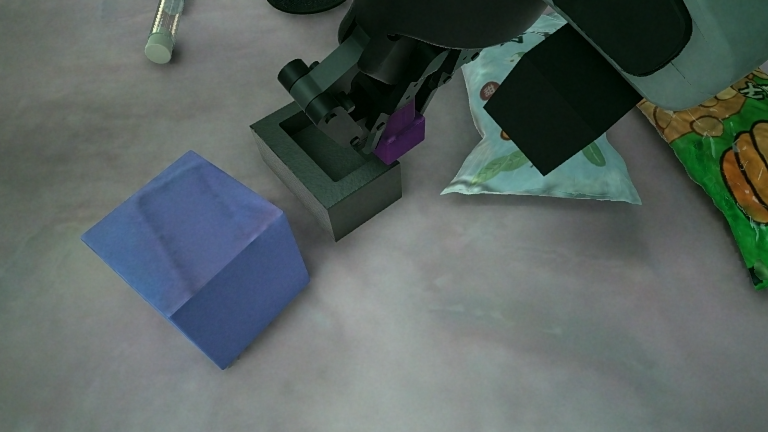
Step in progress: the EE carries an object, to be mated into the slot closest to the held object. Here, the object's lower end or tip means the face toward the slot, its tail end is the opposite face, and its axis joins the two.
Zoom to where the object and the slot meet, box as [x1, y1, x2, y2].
[250, 0, 560, 310]
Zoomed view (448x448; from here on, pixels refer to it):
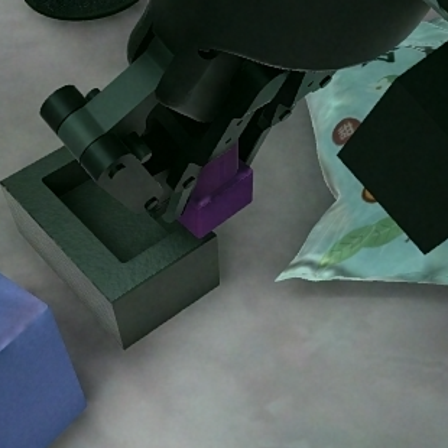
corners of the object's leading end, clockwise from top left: [105, 154], [158, 120], [254, 200], [199, 239]
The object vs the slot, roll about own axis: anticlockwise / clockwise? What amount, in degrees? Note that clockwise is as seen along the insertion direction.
1.7° anticlockwise
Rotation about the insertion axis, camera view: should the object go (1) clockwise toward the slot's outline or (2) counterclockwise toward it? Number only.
1
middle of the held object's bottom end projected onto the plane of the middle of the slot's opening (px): [179, 187]
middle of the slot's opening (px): [109, 201]
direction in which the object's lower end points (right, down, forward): [0.05, 0.52, 0.85]
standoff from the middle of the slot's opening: 6.3 mm
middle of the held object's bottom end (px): [177, 176]
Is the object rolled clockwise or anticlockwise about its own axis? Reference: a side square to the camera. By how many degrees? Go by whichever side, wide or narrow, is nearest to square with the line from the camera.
35.6° anticlockwise
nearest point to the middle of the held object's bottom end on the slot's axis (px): [107, 191]
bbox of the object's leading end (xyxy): [105, 120, 254, 239]
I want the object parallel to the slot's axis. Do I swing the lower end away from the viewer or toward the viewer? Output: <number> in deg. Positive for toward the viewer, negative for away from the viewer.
+3.4
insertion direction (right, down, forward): [0.06, 0.57, 0.82]
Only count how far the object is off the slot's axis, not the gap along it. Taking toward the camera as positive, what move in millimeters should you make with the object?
1.9 mm
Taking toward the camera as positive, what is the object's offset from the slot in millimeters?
-1.9 mm
